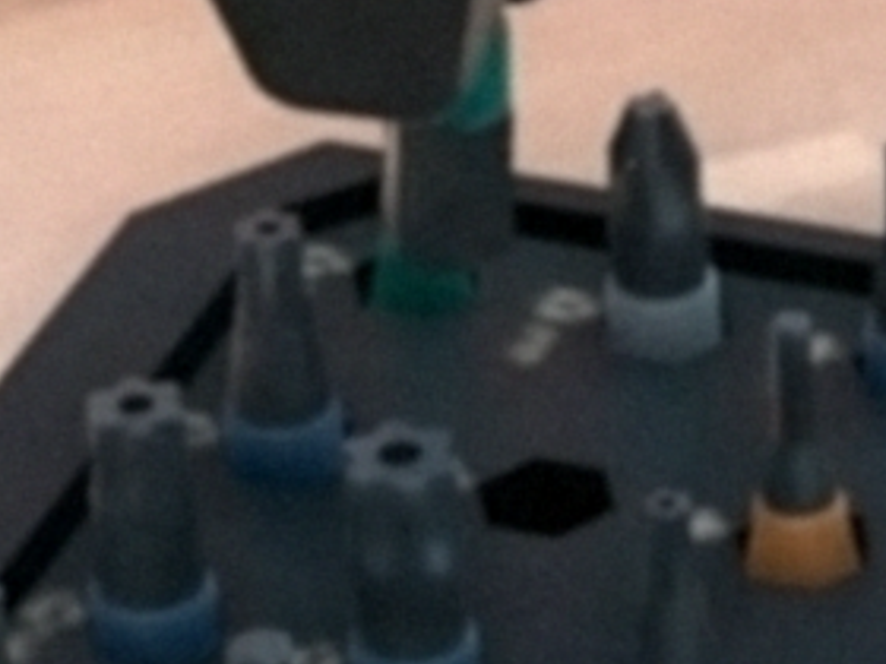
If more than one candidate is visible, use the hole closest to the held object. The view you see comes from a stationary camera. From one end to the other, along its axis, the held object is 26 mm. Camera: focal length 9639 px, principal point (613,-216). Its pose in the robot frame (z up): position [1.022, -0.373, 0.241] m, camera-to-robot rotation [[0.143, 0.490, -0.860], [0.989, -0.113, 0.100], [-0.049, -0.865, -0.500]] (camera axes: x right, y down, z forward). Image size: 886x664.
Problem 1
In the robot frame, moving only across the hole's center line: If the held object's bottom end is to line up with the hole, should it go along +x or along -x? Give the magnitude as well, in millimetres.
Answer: +x, 5.2 mm
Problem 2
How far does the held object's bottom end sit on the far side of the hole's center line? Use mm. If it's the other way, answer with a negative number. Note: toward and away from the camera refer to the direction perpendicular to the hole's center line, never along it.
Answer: 4.8
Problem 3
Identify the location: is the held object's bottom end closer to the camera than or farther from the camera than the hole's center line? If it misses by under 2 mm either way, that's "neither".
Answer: farther
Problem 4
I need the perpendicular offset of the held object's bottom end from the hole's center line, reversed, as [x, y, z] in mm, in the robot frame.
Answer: [5.2, 3.8, 0.0]
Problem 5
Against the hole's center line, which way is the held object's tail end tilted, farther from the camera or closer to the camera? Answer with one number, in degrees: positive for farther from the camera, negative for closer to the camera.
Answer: -0.6
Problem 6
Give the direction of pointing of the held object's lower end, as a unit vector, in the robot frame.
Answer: [-0.02, -0.06, -1.00]
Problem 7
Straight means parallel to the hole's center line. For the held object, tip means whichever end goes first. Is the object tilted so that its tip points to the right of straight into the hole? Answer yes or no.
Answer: no
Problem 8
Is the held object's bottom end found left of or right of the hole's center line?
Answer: left
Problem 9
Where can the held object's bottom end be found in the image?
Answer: (449,246)
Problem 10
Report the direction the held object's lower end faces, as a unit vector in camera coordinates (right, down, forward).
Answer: [-0.02, 0.86, 0.51]
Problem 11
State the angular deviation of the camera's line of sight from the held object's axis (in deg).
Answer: 56.8°
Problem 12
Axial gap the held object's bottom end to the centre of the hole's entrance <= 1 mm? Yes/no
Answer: no
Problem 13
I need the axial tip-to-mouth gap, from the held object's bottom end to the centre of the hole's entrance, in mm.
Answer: 13.4 mm
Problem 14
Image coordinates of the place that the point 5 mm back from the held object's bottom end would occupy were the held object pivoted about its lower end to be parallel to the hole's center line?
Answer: (444,167)
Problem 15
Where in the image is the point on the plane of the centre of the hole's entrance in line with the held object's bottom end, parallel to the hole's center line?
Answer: (463,453)
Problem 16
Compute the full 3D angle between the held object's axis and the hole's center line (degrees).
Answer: 3.8°
